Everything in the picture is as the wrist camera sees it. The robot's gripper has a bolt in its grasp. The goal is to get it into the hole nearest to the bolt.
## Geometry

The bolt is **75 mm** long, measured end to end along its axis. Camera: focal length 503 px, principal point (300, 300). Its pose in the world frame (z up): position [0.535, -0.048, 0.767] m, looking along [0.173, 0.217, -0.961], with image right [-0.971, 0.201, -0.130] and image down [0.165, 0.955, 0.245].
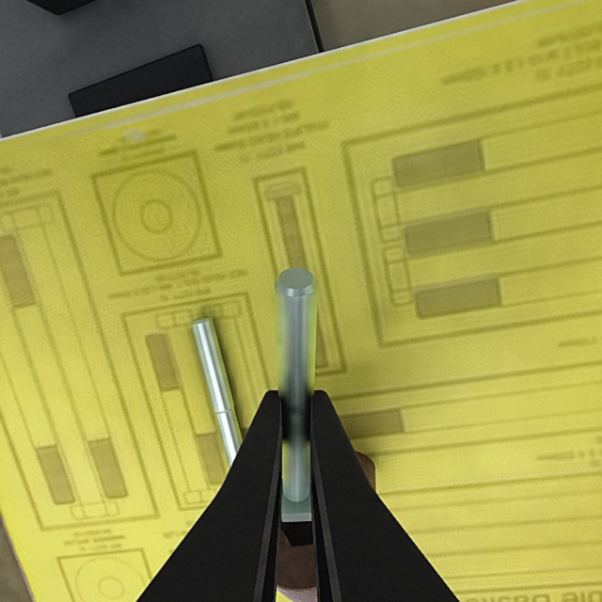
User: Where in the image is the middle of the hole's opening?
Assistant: (302, 517)
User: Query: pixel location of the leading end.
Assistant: (296, 499)
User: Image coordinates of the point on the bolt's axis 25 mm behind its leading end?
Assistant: (296, 446)
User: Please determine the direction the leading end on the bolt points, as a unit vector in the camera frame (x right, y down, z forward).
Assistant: [0.00, 0.76, 0.65]
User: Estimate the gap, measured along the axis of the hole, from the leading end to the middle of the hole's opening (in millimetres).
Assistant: 6
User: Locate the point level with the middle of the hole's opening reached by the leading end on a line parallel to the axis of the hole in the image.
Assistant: (301, 506)
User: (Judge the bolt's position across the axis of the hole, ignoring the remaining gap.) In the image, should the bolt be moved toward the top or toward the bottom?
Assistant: Bottom
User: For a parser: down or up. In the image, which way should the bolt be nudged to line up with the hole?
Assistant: down
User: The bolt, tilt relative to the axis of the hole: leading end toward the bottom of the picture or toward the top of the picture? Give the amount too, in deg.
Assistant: 8 degrees down
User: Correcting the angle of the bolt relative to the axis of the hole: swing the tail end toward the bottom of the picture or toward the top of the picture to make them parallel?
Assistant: down
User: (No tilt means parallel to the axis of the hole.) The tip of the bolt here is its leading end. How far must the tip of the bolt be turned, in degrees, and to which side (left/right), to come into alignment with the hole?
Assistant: 14 degrees, right
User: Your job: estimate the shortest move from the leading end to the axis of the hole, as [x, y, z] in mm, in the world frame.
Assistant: [-0.2, 1.6, 2.3]
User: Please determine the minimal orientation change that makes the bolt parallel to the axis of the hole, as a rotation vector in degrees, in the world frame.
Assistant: [-8, 8, 12]
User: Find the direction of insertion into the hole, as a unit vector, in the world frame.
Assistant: [0.00, 0.82, -0.57]
